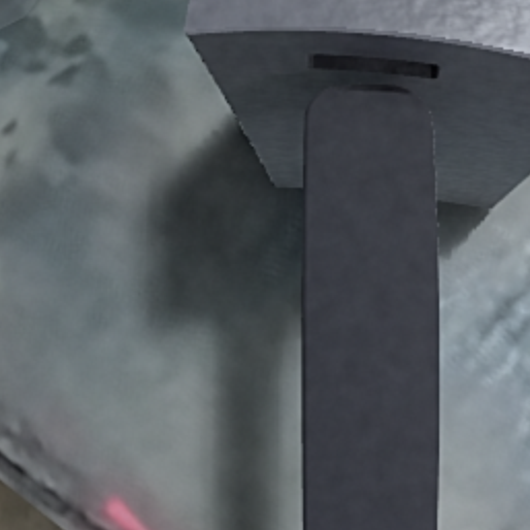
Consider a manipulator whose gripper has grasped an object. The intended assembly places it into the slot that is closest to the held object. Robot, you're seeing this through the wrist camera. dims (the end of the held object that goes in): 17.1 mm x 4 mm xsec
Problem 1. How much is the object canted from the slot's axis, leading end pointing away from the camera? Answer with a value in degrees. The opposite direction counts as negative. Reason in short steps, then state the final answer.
If it were straight, the object would be seen about 65° from end-on
It's seen about 54° from end-on
Its rear end leans 65 - 54 = 11° closer to the camera, so its leading end points farther from the camera
So: 11

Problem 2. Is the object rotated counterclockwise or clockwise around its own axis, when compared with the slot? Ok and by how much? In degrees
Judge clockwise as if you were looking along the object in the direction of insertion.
Clockwise, 1 degree

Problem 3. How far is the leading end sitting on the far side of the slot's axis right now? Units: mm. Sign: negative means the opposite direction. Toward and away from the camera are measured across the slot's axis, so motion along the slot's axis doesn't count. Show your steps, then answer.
Leading end at (368, 89), slot at (372, 65)
Gap along the axis ≈ 3.4 mm
Pushed straight in, it lands at (369, 70)
Its miss has a component of 5.5 px farther from the camera
Scale that way ≈ 2.91 px/mm
Offset = 5.5 / 2.91 = 1.9 mm
So: 1.9

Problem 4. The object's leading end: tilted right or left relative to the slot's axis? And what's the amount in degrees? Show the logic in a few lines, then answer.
Leading end at (368, 89)
50 mm back along its center line: (369, 430)
If it were straight, that would be at (337, 425)
The difference has a component of 30.4 px right
At about 7.55 px/mm, that's 30.4 / 7.55 = 4.0 mm
Its rear end leans asin(4.0 / 50) = 5° that way, so its leading end points left
So: Left, 5 degrees

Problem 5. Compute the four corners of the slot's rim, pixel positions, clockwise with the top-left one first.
(304, 53), (441, 65), (437, 79), (306, 68)

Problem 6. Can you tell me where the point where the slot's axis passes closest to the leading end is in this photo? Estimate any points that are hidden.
(370, 84)
